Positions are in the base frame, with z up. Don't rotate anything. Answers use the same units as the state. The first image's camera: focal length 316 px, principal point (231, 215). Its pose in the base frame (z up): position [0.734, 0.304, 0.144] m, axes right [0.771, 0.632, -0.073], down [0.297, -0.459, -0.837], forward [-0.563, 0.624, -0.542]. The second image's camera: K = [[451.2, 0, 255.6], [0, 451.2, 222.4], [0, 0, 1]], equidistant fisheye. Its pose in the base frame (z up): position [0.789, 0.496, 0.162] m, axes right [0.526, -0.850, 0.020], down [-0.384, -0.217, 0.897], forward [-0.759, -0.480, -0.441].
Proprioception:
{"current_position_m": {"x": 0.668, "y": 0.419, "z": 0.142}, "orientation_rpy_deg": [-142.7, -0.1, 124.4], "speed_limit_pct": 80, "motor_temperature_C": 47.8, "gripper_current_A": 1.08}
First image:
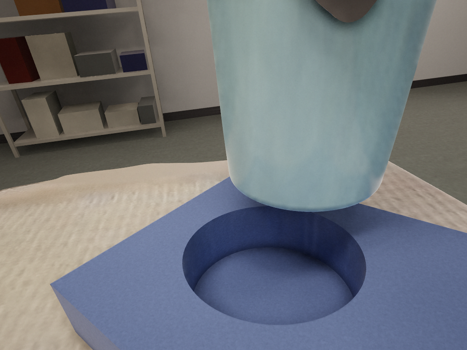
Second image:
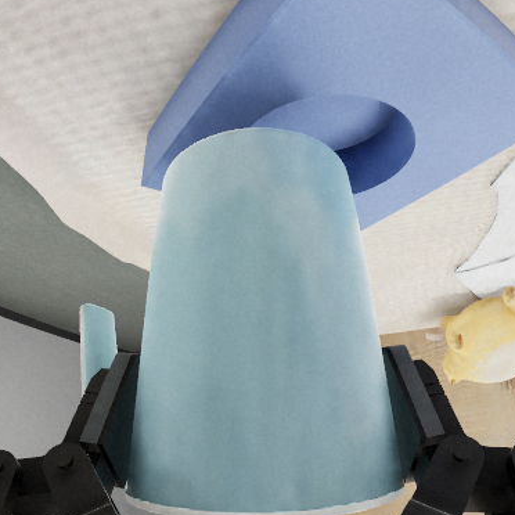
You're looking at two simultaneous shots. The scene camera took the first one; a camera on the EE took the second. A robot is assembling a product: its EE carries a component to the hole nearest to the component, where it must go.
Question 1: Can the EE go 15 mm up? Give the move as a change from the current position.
{"x": 0.000, "y": 0.000, "z": 0.015}
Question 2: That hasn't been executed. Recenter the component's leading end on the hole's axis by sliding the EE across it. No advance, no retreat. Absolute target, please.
{"x": 0.672, "y": 0.387, "z": 0.142}
